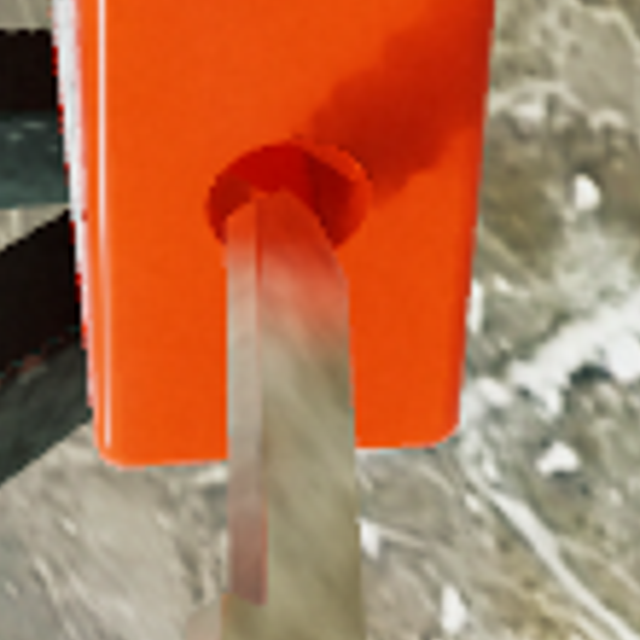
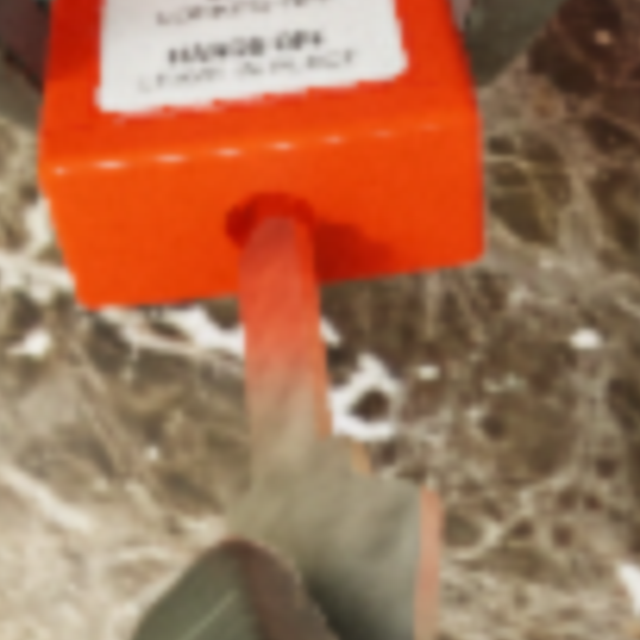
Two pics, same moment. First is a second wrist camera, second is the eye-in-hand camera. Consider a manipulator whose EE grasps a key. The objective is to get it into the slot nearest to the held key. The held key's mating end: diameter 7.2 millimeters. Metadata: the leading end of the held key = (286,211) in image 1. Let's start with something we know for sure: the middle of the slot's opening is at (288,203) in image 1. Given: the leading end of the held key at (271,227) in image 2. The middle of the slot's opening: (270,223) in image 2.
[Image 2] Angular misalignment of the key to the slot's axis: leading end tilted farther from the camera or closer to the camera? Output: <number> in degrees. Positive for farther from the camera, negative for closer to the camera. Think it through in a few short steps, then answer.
Leading end at (271,227)
30 mm back along its center line: (296,480)
If it were straight, that would be at (294,504)
The difference has a component of 21.9 px closer to the camera
At about 7.13 px/mm, that's 21.9 / 7.13 = 3.1 mm
Its rear end leans asin(3.1 / 30) = 6° that way, so its leading end points farther from the camera
Answer: 6
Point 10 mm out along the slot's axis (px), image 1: (313,344)
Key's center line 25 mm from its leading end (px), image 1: (296,591)
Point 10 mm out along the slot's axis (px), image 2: (276,305)
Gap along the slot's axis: 0.7 mm
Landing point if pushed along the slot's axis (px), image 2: (270,221)
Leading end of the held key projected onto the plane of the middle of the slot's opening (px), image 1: (284,201)
